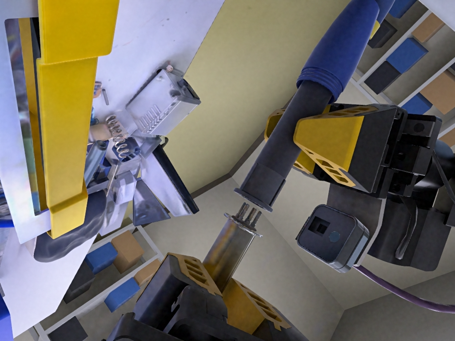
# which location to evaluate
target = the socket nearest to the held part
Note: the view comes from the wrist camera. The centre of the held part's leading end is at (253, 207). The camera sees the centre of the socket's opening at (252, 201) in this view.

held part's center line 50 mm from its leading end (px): (214, 274)
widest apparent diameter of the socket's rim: 31 px
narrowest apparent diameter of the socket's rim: 1 px
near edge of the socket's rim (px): (252, 201)
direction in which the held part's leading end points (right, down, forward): [0.51, -0.86, 0.07]
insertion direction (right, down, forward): [0.51, -0.85, 0.08]
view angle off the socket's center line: 88 degrees
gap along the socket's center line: 3 mm
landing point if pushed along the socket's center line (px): (255, 203)
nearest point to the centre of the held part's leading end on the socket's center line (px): (249, 205)
